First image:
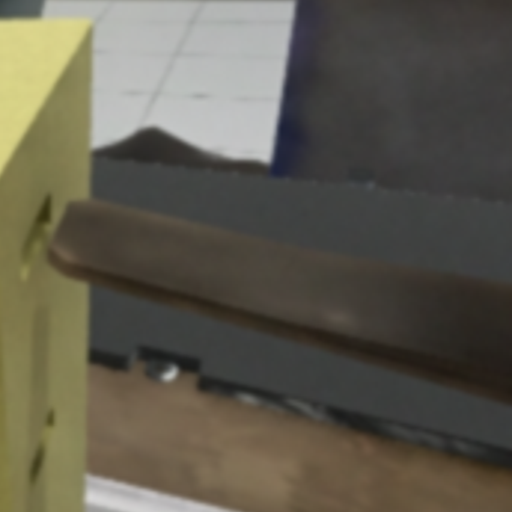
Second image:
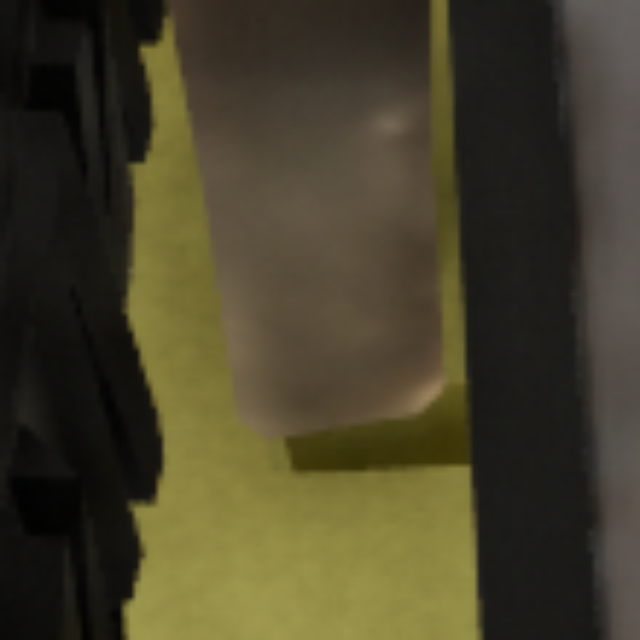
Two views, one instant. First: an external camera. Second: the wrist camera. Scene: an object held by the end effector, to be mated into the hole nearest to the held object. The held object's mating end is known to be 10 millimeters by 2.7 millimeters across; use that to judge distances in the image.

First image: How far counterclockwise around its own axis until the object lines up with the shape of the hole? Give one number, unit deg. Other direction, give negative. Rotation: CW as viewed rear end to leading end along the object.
-9

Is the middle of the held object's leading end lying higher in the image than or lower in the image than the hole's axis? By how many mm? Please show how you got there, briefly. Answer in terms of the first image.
Leading end at (57, 230), hole at (37, 235)
Gap along the axis ≈ 1.5 mm
Pushed straight in, it lands at (42, 229)
Its miss has a component of 7.2 px up in the image
Scale that way ≈ 9.74 px/mm
Offset = 7.2 / 9.74 = 0.7 mm
Answer: 0.7 mm higher

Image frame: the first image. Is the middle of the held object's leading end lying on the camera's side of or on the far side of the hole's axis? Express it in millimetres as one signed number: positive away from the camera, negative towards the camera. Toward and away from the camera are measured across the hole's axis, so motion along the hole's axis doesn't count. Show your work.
The first image: leading end at (57, 230), hole at (37, 235)
The second image: leading end at (340, 407), hole at (388, 427)
Let g be the gap along the axis, d the offset away from the first image's camera, and s the offset downward in the first image
s ≈ -0.7 mm
In the first image it looks 1.9 mm out along the axis: 0.98 g + 0.21 d = 1.9
In the second image it looks -2.0 mm across the axis (right is positive): -0.72 d + 0.69 s = -2.0
Solving: g = 1.5 mm, d = 2.1 mm
Answer: 2.1

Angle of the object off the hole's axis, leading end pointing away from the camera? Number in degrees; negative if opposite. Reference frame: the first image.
-2

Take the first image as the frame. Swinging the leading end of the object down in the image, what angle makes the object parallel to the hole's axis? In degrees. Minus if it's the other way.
7

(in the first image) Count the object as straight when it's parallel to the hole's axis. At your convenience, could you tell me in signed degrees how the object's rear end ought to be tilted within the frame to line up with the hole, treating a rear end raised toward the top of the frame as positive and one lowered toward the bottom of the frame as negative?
+7°

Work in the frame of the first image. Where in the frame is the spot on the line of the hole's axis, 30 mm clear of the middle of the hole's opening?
(404, 277)

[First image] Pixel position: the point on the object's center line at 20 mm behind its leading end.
(277, 282)

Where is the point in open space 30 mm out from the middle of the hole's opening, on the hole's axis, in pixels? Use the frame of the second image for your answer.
(329, 158)

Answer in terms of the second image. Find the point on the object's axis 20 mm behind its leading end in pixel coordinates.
(319, 185)

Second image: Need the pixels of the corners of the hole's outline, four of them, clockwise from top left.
(269, 391), (506, 379), (509, 463), (269, 475)

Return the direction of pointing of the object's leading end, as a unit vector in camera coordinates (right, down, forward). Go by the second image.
[0.02, 0.62, 0.79]

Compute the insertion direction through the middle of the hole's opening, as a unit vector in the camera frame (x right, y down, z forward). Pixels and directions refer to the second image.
[0.06, 0.52, 0.85]

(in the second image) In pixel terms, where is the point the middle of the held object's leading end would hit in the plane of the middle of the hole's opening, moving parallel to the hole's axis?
(343, 418)

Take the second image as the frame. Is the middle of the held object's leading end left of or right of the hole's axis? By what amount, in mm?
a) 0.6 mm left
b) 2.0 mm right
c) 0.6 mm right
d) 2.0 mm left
d

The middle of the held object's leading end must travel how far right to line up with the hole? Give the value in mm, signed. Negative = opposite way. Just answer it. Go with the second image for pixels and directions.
2.0

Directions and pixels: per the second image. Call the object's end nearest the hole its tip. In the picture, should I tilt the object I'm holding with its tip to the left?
No

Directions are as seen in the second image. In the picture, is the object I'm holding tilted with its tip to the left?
Yes
